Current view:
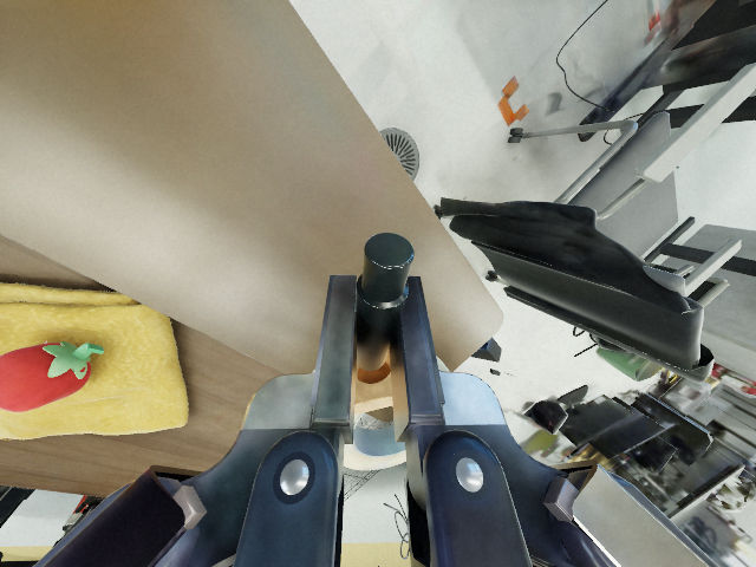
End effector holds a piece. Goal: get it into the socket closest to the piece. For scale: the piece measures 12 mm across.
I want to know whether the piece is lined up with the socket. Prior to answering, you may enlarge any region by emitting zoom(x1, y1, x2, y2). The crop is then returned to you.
zoom(290, 270, 440, 420)
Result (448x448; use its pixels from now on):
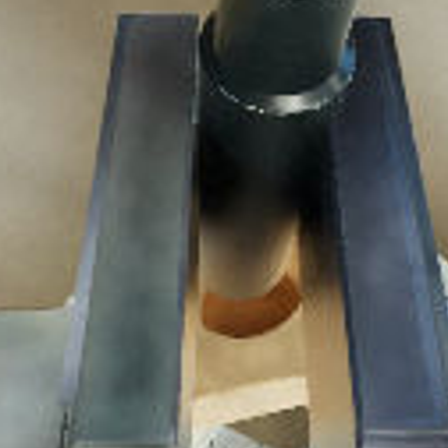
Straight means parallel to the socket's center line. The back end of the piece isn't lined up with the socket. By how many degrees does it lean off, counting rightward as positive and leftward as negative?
+7°
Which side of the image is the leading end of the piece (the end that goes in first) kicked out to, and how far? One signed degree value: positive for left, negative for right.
7°
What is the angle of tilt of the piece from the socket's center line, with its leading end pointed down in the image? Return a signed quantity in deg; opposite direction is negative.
+5
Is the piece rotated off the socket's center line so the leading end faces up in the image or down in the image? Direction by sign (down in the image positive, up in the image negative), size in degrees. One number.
+5
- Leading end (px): (239, 253)
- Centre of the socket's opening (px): (242, 266)
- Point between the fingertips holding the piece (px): (250, 81)
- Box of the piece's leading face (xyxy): [191, 208, 286, 301]
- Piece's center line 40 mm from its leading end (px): (271, 78)
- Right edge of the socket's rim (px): (310, 266)
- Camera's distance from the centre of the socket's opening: 10.0 cm
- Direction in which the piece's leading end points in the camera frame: [-0.09, 0.60, 0.80]
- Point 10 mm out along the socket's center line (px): (238, 246)
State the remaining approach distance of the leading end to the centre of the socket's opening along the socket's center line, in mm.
Can't tell exactly from nearly end-on: about 0 to 11 mm. A look from the side would help.
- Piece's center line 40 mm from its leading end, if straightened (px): (209, 117)
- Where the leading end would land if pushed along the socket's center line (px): (242, 266)
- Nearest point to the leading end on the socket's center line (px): (239, 253)
